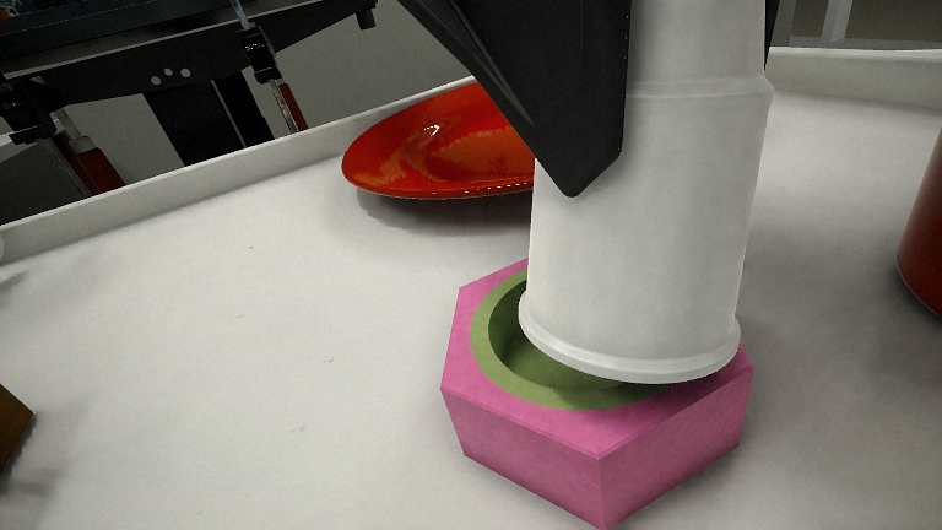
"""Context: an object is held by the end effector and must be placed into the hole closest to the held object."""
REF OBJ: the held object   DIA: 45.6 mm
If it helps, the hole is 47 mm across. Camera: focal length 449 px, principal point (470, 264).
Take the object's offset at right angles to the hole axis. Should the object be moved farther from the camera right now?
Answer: Yes

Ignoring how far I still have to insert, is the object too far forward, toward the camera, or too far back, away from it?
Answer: It's too far forward.

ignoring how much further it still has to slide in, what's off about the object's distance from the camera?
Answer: it's too close

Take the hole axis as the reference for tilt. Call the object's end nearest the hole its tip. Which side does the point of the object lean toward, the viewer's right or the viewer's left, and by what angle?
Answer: The viewer's left, 8°

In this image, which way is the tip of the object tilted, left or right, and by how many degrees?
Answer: Left, 8 degrees

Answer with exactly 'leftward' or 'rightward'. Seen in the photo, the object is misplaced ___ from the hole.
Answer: rightward

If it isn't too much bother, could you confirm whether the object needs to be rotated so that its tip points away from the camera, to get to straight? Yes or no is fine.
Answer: Yes
